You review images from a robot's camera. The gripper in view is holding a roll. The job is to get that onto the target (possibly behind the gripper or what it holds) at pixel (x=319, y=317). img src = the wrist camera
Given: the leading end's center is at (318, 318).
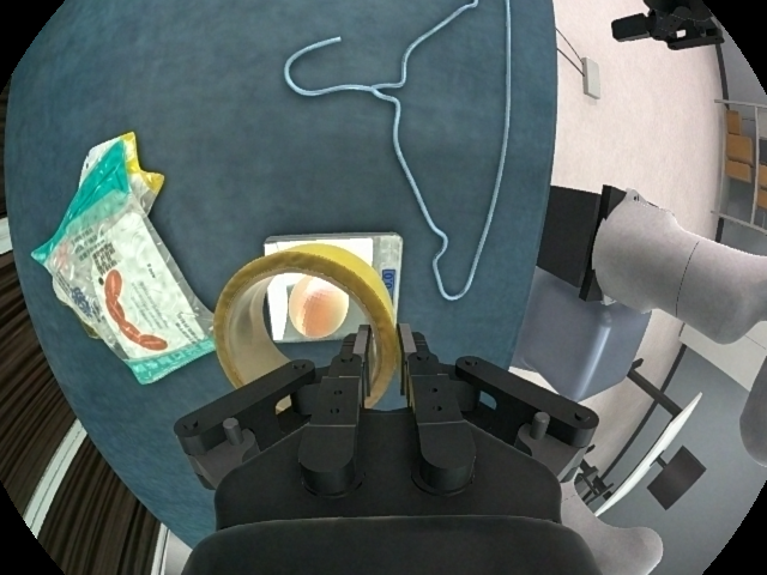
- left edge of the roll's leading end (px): (249, 314)
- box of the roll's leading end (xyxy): [249, 242, 392, 382]
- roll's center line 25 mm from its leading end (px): (309, 331)
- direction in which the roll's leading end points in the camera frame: [0.00, -0.23, 0.97]
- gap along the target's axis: 22.8 mm
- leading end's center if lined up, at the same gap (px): (320, 332)
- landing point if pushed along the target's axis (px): (317, 303)

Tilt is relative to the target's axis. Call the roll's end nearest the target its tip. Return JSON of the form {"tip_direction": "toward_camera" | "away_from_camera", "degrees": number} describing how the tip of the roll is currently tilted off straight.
{"tip_direction": "away_from_camera", "degrees": 9}

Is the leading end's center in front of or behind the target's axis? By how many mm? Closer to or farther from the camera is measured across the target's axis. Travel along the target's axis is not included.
11.1 mm in front

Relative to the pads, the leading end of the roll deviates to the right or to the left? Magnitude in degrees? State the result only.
0°

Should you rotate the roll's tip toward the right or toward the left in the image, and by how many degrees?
Toward the left, 13°

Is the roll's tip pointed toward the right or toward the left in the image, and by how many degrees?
Toward the right, 13°
